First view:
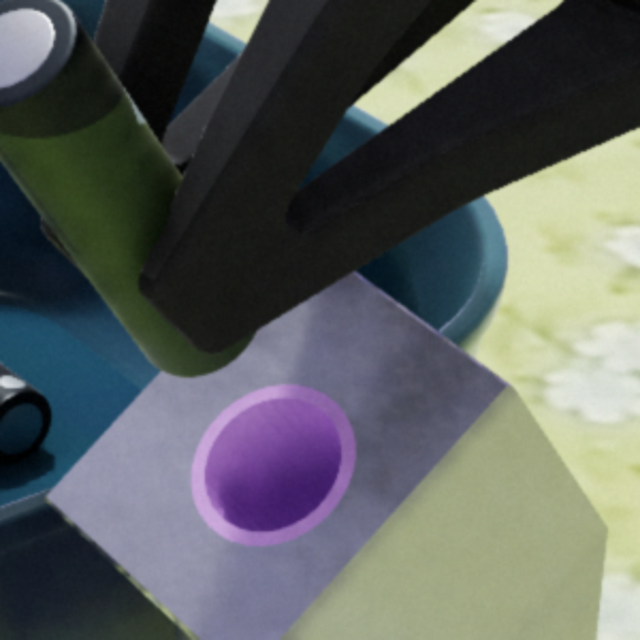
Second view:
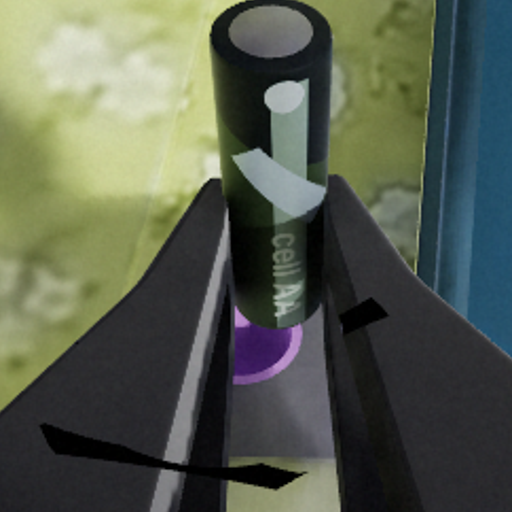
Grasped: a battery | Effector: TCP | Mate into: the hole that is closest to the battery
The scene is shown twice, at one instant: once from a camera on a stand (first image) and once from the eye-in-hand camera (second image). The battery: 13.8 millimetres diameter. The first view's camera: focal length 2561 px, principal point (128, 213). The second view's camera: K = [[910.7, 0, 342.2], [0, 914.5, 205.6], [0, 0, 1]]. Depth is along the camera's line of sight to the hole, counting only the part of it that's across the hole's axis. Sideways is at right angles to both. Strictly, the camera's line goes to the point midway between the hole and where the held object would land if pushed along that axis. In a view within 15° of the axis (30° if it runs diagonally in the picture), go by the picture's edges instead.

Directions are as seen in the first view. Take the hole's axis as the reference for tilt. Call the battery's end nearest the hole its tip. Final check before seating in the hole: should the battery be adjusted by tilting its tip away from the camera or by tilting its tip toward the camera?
It should be adjusted by tilting its tip 3° away from the camera.

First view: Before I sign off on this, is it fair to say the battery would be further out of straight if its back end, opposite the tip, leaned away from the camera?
Yes

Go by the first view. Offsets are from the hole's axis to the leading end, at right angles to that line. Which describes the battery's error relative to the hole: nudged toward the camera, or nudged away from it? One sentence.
It's nudged away from the camera.

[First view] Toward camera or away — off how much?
8 mm away from the camera.

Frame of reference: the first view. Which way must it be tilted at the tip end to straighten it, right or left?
right

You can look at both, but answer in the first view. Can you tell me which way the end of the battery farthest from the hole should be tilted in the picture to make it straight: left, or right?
Left
